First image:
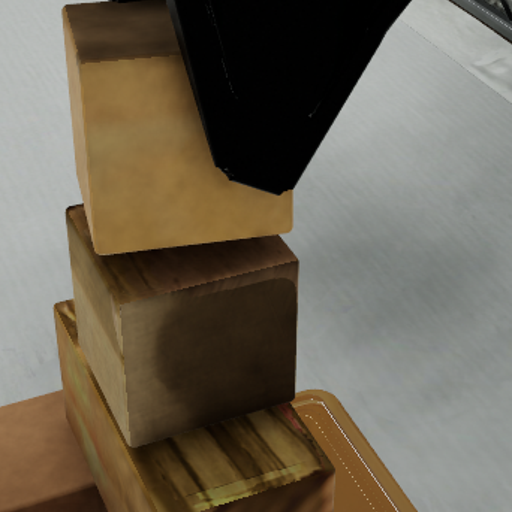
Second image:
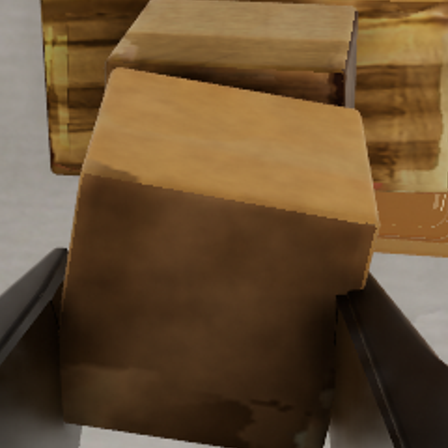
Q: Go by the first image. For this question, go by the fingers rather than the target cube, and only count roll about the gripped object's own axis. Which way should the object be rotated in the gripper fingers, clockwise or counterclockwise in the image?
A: Counterclockwise

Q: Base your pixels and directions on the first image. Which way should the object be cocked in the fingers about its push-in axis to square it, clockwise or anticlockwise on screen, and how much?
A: anticlockwise, 11°

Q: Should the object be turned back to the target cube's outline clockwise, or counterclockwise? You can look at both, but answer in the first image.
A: counterclockwise

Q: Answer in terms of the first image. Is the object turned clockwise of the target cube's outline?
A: Yes.

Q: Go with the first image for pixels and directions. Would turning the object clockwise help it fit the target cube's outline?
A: No.

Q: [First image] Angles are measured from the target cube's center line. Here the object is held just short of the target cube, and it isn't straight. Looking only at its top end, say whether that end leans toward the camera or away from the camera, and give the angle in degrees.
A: Away from the camera, 7°

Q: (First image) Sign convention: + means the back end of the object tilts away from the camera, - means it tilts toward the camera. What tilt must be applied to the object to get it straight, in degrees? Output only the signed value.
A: -7

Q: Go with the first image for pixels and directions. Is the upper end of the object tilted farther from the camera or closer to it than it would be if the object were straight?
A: farther
